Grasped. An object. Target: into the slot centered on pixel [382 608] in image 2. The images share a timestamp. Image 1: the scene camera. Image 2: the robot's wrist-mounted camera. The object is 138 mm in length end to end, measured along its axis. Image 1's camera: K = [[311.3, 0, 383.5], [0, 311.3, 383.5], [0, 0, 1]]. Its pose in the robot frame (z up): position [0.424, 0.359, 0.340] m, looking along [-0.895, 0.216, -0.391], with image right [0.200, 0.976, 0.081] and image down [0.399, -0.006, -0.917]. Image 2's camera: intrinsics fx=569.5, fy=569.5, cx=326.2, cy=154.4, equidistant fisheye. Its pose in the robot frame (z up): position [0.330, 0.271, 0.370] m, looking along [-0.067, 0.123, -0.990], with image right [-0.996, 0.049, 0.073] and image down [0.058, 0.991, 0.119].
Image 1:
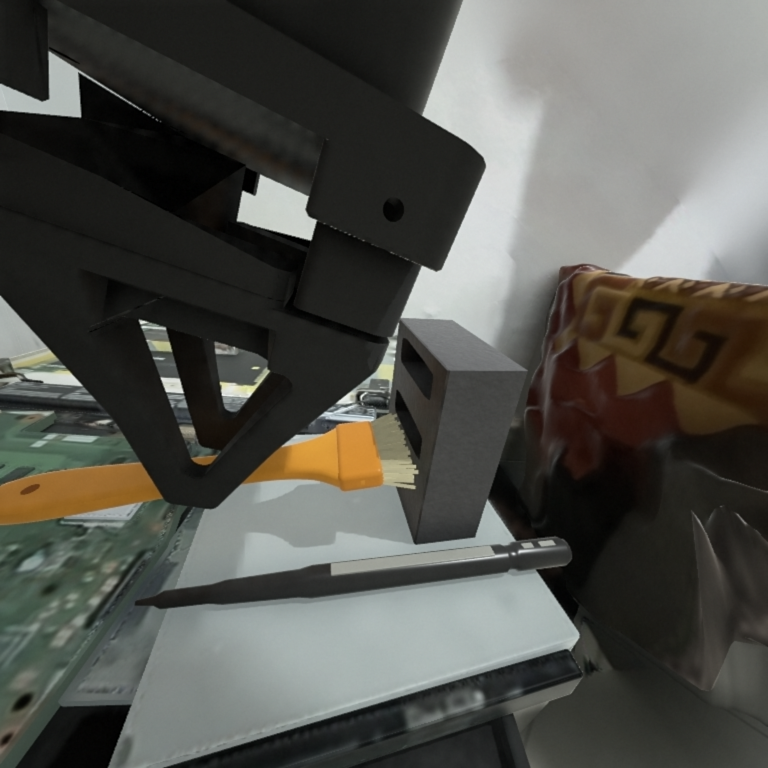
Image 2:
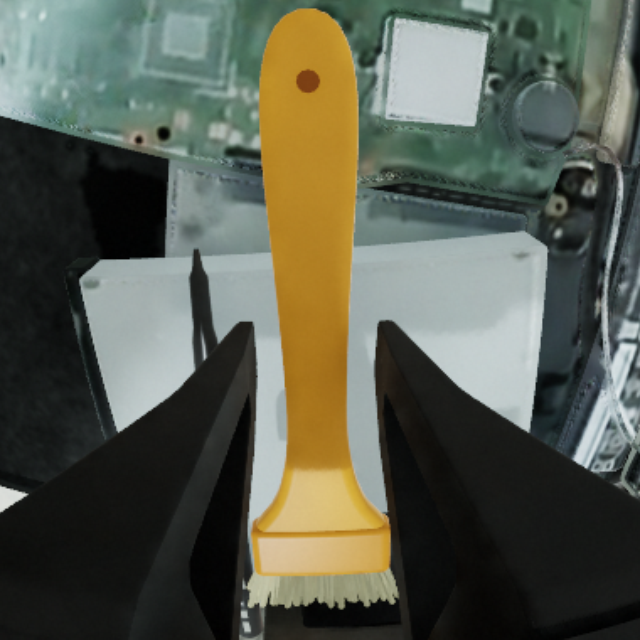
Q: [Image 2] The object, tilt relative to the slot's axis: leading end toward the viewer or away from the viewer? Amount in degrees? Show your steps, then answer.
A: If it were straight, the object would be seen about 38° from end-on
It's seen about 45° from end-on
Its tail end leans 45 - 38 = 7° away from the viewer, so its leading end points toward the viewer
So: Toward, 7°
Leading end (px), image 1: (406, 445)
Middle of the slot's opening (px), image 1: (406, 420)
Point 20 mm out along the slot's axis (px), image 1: (358, 422)
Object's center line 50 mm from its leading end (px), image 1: (269, 463)
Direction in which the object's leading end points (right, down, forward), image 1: [0.99, -0.10, 0.13]
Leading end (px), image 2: (323, 599)
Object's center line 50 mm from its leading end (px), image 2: (318, 435)
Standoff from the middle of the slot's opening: 3.5 mm
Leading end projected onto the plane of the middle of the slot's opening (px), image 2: (324, 607)
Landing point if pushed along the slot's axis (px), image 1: (415, 445)

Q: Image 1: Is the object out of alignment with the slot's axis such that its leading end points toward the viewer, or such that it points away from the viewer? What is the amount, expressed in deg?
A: Toward, 6°
